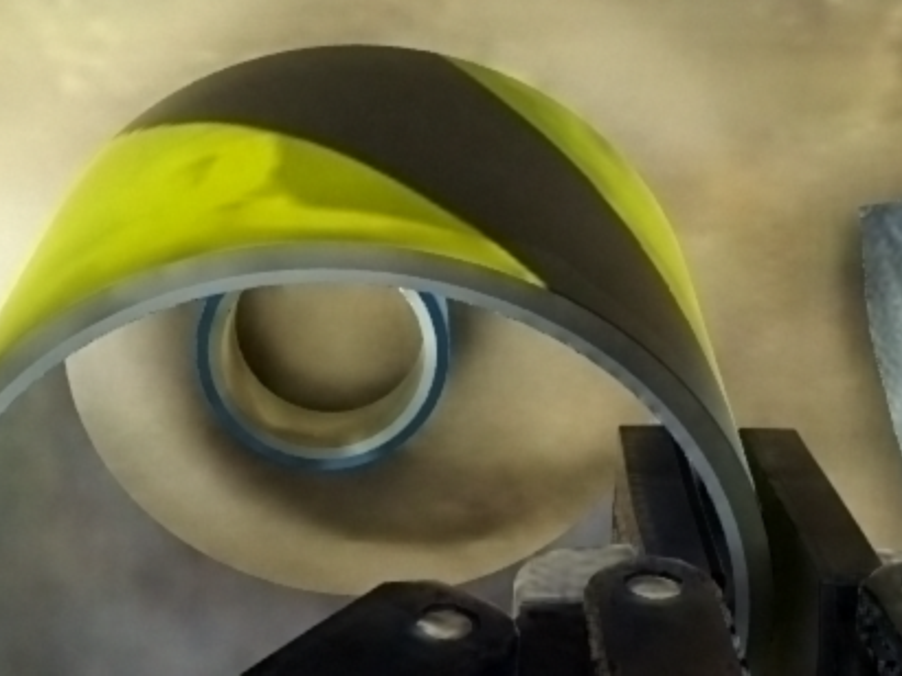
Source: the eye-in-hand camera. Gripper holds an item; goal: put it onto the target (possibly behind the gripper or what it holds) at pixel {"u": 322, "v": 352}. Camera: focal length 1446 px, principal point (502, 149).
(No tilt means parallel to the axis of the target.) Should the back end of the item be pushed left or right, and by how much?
Left, 2.4°
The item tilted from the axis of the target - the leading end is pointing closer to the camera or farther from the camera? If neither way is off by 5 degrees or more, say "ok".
closer
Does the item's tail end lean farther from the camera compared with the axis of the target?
yes
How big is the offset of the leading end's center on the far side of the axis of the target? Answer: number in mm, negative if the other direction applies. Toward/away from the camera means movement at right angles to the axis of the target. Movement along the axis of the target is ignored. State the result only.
-3.8
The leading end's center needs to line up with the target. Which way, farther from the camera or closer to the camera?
farther
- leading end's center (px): (366, 356)
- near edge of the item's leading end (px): (437, 50)
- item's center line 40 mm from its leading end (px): (345, 553)
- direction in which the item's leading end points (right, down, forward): [-0.03, -0.39, 0.92]
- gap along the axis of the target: 8.0 mm
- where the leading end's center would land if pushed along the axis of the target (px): (370, 335)
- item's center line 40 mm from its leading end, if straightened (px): (343, 493)
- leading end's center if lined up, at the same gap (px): (317, 374)
